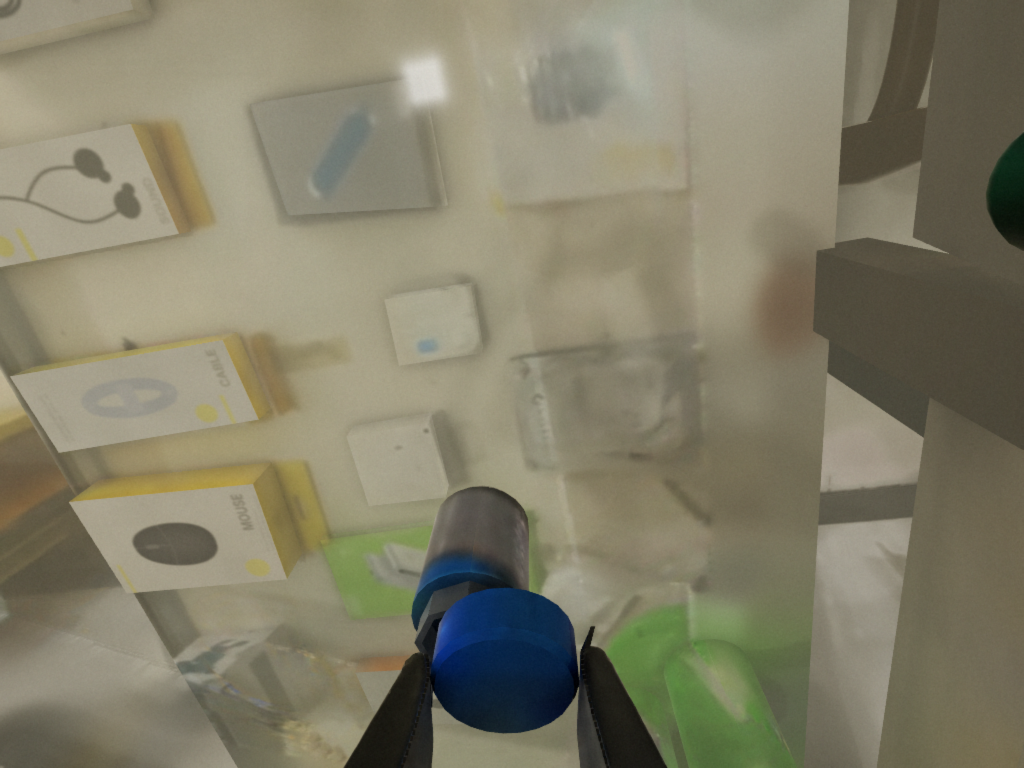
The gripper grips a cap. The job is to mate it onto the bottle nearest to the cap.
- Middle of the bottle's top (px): (466, 645)
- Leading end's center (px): (506, 639)
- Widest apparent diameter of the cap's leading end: 138 px
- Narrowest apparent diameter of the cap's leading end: 98 px
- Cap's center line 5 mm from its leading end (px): (505, 663)
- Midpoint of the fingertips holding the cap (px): (506, 672)
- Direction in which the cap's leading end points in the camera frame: [0.02, -0.41, 0.91]
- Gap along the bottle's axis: 0.31 cm
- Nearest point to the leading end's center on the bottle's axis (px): (464, 659)
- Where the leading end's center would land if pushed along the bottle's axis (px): (506, 626)
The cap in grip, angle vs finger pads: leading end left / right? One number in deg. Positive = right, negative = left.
0
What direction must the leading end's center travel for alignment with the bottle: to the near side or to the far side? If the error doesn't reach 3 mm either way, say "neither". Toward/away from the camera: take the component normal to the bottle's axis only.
Far side
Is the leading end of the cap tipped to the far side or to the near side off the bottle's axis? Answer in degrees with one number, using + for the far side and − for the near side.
-1
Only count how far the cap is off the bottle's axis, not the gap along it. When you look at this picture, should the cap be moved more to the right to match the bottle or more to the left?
left
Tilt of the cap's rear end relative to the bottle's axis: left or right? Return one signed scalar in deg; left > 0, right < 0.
0
